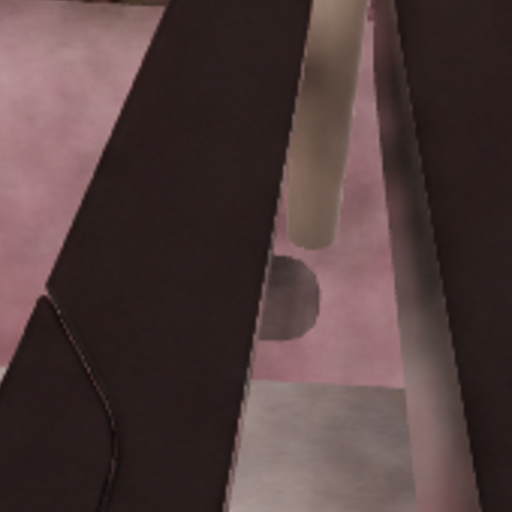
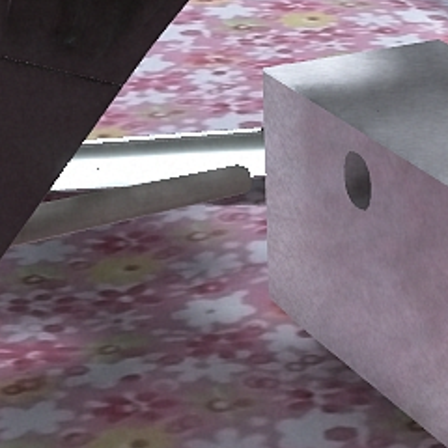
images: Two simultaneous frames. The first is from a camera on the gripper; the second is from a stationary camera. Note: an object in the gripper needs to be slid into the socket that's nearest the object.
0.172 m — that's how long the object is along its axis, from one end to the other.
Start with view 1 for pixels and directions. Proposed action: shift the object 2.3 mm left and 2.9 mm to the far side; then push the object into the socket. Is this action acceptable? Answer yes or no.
No. Tilt the object's rear end 3 degrees right, pivoting on its leading end. Then make that move, and slide it straight in.

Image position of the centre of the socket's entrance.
(273, 297)

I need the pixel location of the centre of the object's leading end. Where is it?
(311, 231)

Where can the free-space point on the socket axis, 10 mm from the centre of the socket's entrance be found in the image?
(282, 244)

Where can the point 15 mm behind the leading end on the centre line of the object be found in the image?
(321, 135)

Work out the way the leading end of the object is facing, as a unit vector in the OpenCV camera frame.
[-0.06, 0.67, 0.74]

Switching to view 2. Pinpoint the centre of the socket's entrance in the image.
(357, 180)

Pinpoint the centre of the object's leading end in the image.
(246, 177)

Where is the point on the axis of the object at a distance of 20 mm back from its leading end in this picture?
(127, 203)

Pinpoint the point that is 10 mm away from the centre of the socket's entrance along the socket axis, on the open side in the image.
(300, 191)

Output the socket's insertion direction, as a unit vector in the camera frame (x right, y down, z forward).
[0.89, -0.18, 0.42]

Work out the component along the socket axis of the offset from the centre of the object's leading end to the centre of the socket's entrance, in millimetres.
18.3

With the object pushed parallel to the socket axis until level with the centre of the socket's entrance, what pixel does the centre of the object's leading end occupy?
(351, 157)

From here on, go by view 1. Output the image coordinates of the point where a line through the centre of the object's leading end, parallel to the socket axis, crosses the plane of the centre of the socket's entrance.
(291, 329)

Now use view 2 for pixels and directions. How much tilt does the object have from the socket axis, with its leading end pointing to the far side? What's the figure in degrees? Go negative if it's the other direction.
3

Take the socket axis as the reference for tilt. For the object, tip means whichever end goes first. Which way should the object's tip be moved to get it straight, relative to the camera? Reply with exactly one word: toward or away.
toward
